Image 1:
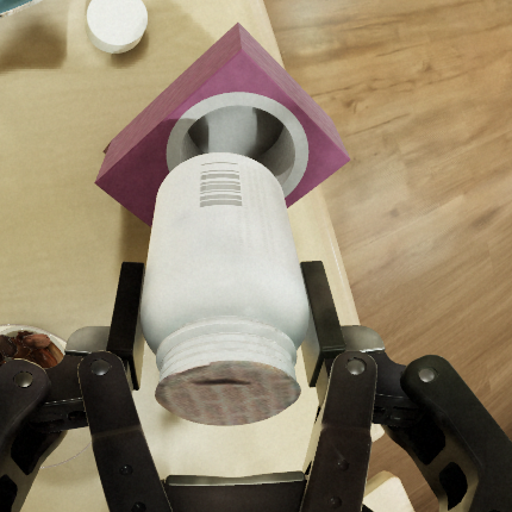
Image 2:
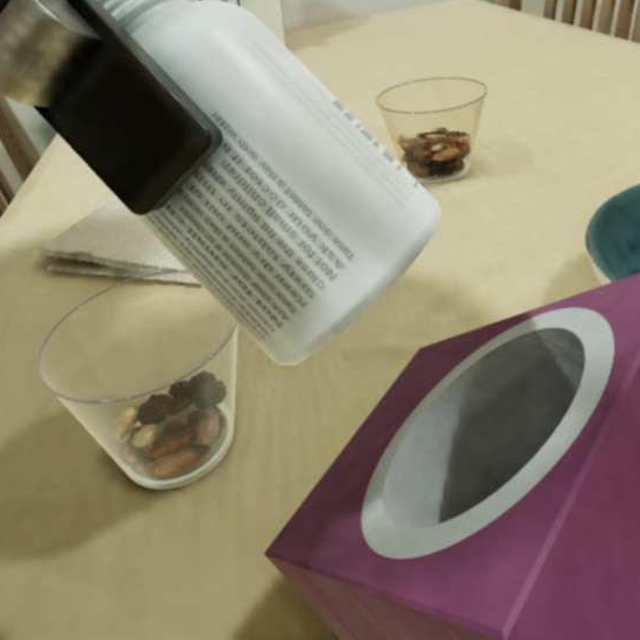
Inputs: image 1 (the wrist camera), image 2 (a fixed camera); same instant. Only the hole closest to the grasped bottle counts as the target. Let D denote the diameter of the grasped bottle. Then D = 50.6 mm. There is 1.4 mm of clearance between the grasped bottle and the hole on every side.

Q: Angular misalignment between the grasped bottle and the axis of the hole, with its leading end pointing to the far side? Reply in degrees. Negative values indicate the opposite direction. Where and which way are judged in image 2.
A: 1
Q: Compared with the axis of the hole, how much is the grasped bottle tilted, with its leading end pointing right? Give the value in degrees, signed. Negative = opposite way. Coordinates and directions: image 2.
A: 1
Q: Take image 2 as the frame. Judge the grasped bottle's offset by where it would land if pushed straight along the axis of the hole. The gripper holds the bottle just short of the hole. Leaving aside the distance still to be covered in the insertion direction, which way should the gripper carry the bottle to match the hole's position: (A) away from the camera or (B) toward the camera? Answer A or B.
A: B
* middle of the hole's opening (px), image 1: [237, 157]
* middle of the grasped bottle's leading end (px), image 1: [220, 203]
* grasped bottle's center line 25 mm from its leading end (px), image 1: [221, 245]
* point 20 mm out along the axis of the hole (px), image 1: [239, 182]
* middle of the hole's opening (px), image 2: [476, 419]
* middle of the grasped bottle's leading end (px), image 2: [364, 289]
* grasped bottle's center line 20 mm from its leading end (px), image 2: [302, 225]
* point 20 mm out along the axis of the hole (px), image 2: [409, 348]
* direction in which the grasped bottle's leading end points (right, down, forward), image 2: [0.70, 0.72, -0.04]
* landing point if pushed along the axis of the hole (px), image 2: [471, 402]
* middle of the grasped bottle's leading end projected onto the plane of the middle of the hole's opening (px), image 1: [220, 158]
